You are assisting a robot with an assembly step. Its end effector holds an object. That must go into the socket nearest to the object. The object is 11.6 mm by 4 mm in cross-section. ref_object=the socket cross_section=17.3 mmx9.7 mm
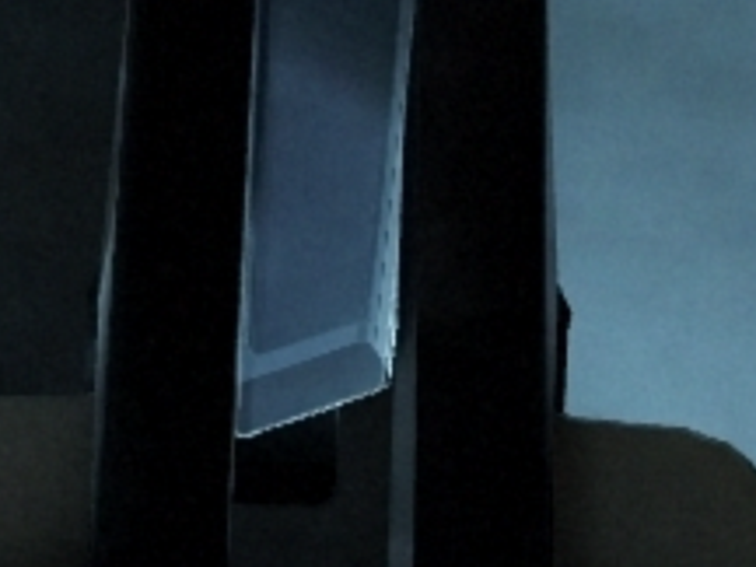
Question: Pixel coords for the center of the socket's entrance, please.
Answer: (214, 443)
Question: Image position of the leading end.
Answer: (303, 395)
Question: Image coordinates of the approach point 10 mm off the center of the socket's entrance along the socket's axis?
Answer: (204, 362)
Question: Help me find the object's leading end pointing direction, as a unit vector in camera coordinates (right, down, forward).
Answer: [-0.03, 0.65, 0.76]
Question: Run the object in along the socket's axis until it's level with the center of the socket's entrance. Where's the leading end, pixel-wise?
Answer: (306, 446)
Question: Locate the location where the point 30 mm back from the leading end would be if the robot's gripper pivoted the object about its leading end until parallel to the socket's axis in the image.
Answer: (283, 109)
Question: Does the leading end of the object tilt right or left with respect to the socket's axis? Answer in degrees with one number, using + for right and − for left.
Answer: -4.9
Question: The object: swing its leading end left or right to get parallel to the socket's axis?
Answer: Right
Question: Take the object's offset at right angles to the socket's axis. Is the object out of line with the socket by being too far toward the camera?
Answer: Yes
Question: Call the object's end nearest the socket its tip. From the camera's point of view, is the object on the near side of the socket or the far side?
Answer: The near side.
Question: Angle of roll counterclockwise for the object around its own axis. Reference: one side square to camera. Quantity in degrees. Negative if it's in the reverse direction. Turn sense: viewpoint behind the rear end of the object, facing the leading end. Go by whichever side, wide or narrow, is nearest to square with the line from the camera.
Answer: 28.0
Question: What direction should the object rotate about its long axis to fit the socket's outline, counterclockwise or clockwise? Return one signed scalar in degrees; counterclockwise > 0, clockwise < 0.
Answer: -27.1
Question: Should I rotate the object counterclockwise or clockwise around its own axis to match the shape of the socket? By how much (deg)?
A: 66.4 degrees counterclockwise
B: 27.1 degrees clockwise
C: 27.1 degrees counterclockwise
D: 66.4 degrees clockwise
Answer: B
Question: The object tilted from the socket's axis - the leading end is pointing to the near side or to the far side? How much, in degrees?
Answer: Near side, 1.1 degrees
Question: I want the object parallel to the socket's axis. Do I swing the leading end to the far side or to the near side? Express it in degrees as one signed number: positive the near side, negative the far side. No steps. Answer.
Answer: -1.1
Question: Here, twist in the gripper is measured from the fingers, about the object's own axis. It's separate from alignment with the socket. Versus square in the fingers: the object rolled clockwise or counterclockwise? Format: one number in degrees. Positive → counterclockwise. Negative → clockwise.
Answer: 26.2
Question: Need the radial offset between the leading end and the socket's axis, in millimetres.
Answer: 6.5 mm
